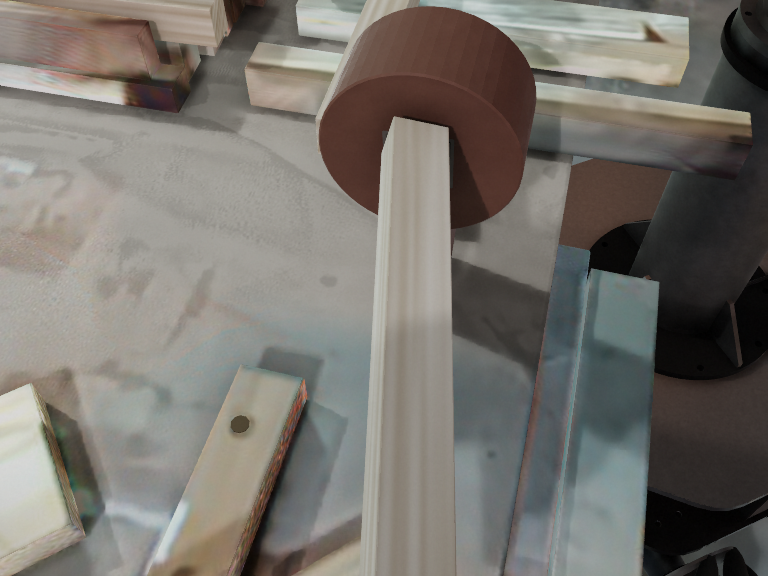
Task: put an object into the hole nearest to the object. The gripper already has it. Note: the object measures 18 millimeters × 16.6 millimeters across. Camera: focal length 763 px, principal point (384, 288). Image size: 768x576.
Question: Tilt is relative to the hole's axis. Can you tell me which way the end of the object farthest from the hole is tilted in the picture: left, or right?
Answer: Right

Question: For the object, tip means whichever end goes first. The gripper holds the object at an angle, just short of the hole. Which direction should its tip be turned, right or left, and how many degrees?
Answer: Right, 12 degrees

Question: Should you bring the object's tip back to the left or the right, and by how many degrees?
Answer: The right, 12°

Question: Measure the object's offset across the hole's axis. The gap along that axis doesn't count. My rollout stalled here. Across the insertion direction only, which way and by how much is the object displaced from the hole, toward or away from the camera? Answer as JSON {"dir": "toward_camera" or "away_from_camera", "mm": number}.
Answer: {"dir": "toward_camera", "mm": 14.5}

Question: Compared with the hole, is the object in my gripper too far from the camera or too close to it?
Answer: It's too close to the camera.

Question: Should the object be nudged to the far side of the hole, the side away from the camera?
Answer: Yes

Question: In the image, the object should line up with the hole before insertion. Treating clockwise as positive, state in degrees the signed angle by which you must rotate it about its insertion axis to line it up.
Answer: -17°
